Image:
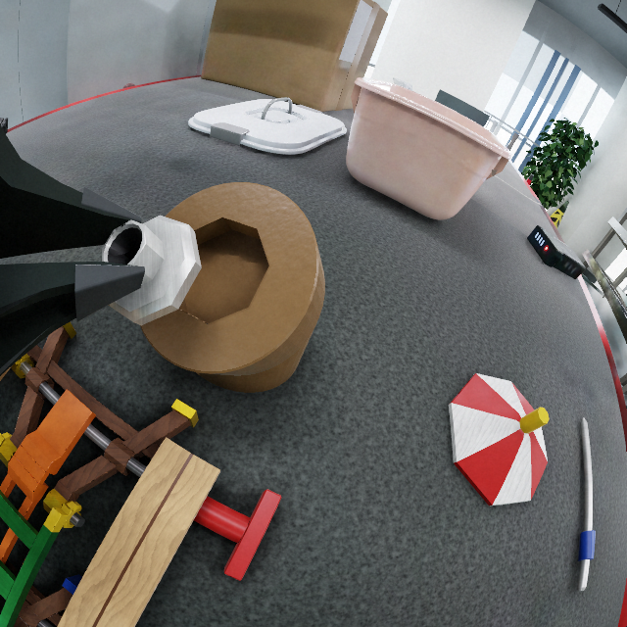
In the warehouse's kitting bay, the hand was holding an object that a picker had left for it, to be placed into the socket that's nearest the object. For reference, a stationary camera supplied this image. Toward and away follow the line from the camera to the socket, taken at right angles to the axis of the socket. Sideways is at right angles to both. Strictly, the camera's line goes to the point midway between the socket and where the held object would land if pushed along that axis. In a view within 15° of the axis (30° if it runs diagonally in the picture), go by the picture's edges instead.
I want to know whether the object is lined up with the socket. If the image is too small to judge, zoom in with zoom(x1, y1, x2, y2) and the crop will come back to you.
zoom(70, 150, 330, 410)
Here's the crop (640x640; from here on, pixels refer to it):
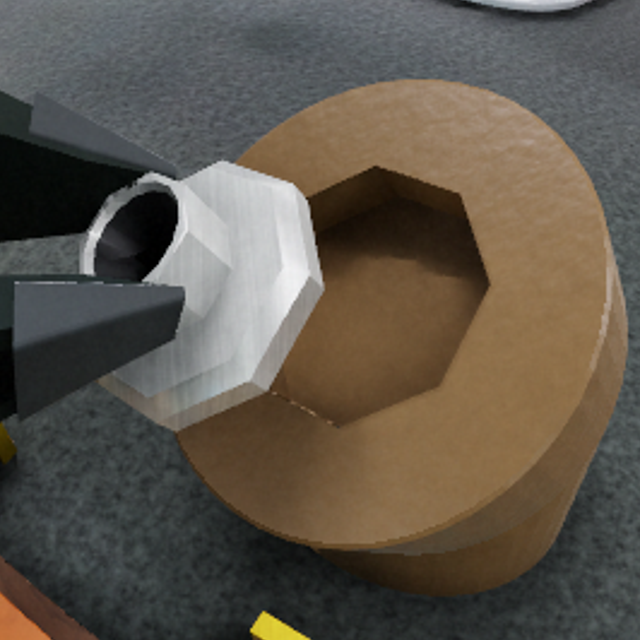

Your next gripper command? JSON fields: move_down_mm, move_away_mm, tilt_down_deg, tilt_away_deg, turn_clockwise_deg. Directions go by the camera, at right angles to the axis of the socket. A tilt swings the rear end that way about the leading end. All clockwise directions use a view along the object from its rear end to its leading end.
{"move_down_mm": -17.5, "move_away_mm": -12.9, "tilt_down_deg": 4, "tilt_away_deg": -2, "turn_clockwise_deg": 0}
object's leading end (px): x=205, y=296
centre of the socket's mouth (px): x=355, y=288
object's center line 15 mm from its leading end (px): x=157, y=258
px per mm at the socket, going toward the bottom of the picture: 5.2
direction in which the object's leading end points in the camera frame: [0.10, 0.29, 0.95]
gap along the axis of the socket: 20.6 mm
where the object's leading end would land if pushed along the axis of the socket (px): x=262, y=330
